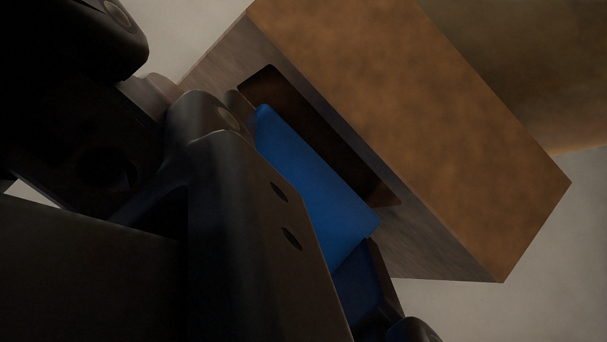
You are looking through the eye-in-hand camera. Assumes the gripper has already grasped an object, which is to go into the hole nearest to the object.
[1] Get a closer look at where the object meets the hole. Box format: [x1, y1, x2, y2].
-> [160, 22, 480, 342]
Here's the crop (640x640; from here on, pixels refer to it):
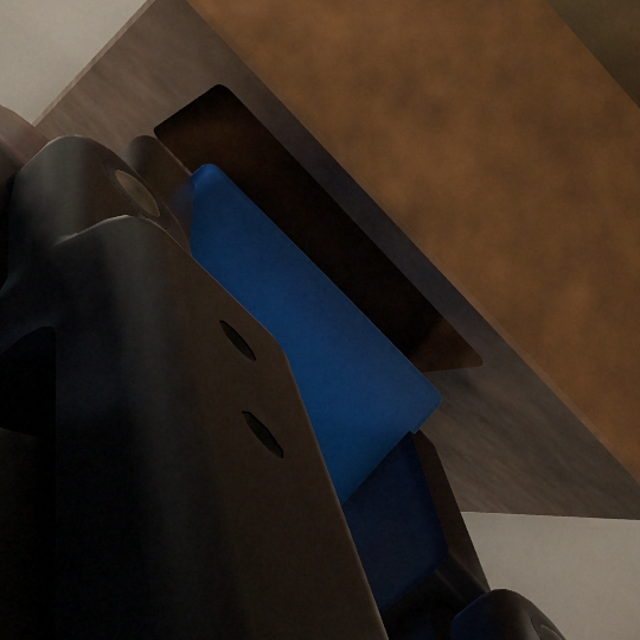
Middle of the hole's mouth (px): (312, 242)
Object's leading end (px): (307, 287)
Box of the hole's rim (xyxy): [150, 78, 489, 378]
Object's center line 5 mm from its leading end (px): (274, 322)
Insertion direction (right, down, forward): [0.62, -0.70, 0.35]
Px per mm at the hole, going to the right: 10.1
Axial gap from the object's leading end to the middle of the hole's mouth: 2 mm
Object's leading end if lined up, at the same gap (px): (298, 259)
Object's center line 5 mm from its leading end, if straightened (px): (276, 322)
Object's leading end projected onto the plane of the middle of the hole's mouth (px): (321, 271)
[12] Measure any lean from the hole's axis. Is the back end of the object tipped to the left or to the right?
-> left
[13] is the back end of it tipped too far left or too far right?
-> left
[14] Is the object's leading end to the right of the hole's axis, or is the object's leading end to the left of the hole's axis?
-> Right
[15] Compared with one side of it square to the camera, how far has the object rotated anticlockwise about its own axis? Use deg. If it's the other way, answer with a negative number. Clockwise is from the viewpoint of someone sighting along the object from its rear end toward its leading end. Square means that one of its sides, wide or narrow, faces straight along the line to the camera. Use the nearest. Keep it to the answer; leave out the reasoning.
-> -7
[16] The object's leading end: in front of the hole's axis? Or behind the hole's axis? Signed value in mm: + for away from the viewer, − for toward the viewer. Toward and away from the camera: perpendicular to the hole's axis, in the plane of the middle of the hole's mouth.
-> 4
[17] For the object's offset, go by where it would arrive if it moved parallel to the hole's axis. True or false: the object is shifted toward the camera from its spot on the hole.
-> False
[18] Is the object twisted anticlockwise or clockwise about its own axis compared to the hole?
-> Anticlockwise
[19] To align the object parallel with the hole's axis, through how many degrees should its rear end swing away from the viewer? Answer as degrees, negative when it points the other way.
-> -4
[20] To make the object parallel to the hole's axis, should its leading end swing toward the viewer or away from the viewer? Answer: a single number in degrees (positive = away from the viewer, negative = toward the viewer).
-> 4
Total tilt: 4 degrees
